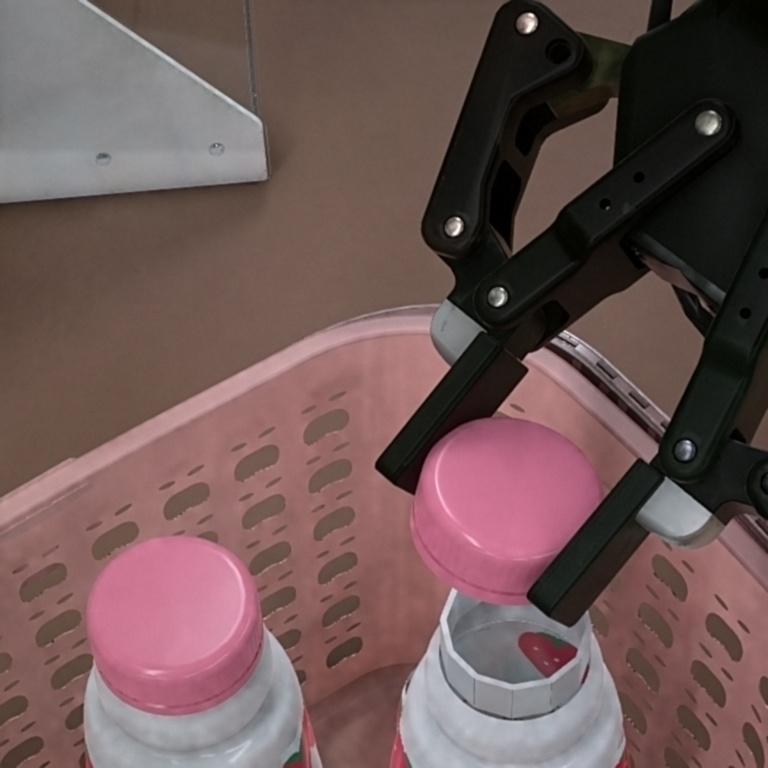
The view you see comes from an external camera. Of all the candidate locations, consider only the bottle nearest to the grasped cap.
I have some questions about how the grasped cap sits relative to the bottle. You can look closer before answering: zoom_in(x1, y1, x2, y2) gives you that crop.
zoom_in(280, 388, 660, 768)
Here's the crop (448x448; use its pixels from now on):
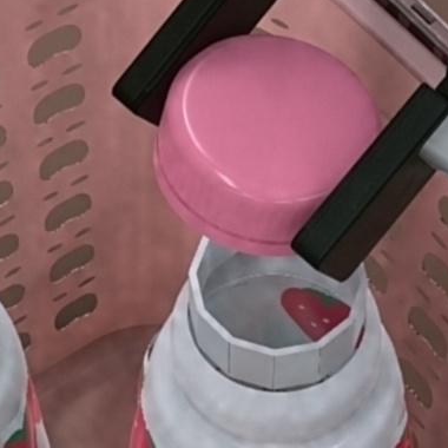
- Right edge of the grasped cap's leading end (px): [367, 182]
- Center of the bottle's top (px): [278, 277]
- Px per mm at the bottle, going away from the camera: 4.5

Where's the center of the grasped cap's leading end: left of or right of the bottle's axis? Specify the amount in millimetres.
Left, 4.1 mm

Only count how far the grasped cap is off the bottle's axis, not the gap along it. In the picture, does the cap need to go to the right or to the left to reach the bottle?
It needs to go to the right.

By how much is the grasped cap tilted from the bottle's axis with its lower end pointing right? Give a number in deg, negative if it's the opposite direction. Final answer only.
-9

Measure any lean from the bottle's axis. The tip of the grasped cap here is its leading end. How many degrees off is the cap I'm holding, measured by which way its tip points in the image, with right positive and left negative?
-9°
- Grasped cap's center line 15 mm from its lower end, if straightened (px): [262, 121]

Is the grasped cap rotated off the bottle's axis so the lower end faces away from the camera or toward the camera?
Toward

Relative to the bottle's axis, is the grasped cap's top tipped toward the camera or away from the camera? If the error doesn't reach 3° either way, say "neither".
Away
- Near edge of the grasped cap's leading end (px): [258, 255]
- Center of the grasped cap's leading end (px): [261, 167]
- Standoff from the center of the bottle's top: 31.9 mm
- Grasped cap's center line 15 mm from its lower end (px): [276, 116]
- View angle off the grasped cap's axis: 39°
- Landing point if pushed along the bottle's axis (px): [258, 256]
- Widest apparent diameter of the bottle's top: 178 px
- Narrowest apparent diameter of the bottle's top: 151 px

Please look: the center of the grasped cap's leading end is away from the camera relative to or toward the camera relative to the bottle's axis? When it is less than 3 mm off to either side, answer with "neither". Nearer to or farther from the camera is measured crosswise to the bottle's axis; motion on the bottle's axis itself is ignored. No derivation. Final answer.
Away
